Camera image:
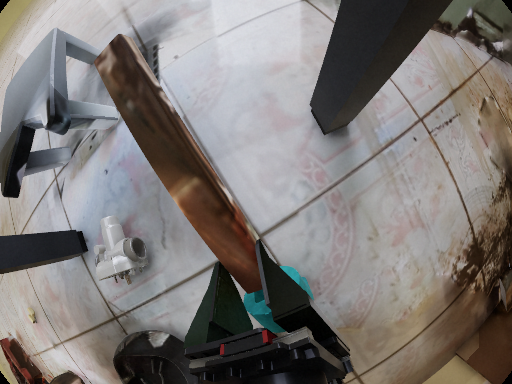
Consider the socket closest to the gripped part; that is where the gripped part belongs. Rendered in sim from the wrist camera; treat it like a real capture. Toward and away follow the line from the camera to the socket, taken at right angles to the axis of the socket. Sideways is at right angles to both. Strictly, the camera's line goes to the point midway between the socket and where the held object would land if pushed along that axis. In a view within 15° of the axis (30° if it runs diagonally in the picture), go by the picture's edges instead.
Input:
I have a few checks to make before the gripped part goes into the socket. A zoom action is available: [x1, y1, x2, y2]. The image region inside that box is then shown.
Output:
[130, 140, 320, 330]
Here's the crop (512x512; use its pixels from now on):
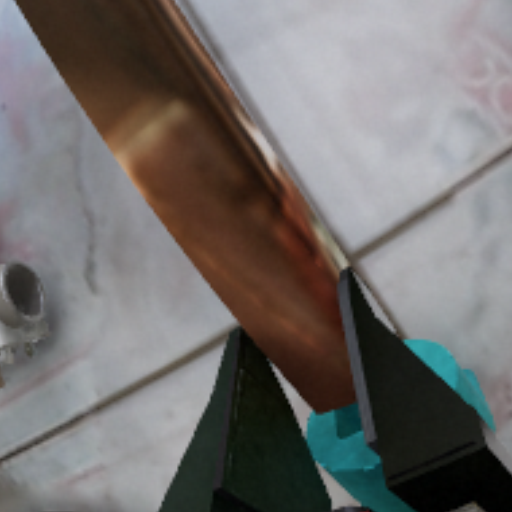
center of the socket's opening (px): (377, 400)
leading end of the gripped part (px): (361, 379)
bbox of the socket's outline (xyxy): [333, 359, 426, 442]
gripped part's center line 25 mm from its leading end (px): (322, 331)
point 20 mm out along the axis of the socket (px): (349, 366)
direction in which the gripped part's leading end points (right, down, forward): [0.52, 0.82, 0.25]
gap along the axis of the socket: 0.0170 m
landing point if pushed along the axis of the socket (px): (385, 408)
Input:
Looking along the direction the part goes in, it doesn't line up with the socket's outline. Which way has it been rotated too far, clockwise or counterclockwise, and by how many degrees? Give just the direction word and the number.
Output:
clockwise 12
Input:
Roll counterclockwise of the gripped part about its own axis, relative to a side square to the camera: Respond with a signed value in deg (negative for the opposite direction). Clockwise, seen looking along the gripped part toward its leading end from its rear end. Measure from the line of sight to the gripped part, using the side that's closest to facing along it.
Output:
-29
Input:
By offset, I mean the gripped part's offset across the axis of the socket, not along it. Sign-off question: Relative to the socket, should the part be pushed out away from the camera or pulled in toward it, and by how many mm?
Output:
Out away from the camera, 7.2 mm
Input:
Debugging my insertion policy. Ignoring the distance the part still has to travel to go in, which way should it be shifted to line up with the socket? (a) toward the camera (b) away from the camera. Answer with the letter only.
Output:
b
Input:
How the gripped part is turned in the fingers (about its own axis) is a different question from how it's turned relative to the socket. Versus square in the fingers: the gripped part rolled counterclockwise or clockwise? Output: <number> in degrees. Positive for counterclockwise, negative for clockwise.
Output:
-7
